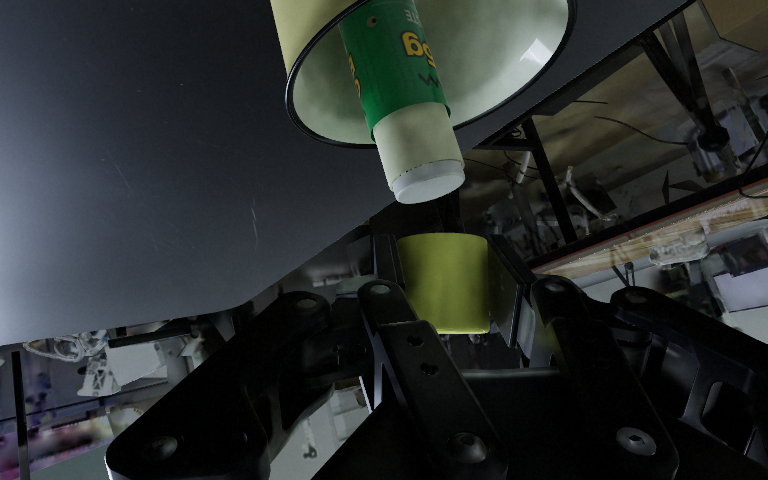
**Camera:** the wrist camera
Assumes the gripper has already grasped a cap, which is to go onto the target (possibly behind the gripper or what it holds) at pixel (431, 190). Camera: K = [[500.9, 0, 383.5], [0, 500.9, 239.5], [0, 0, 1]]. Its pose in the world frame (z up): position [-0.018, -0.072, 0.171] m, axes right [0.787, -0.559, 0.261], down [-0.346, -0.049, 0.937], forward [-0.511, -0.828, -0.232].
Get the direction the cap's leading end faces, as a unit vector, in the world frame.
[0.24, -0.13, -0.96]
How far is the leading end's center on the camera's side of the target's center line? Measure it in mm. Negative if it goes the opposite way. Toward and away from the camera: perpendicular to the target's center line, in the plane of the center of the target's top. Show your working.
Leading end at (441, 242), target at (431, 190)
Gap along the axis ≈ 18.6 mm
Pushed straight on, it lands at (425, 191)
Its miss has a component of 0.4 px closer to the camera
Scale that way ≈ 0.87 px/mm
Offset = 0.4 / 0.87 = 0.5 mm
=> 0.5
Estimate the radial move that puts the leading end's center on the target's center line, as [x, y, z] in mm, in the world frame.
[1.6, -1.3, 0.0]
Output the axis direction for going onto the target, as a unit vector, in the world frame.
[0.00, 0.00, -1.00]
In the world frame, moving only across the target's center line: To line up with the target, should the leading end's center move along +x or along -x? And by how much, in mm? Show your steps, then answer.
Move right ≈ 1.9 mm, along [0.91, -0.42, 0.00]
Move farther from the camera ≈ 0.5 mm, along [-0.42, -0.91, 0.00]
x: 1.9 × 0.91 + 0.5 × -0.42 = 1.5 mm
=> 1.5 mm +x
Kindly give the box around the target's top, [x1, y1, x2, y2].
[396, 174, 466, 204]
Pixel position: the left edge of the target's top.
(396, 201)
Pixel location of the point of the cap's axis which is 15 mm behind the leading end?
(441, 287)
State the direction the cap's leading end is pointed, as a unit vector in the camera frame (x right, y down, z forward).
[0.01, -0.98, 0.21]
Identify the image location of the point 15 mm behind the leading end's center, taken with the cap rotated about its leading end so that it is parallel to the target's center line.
(454, 285)
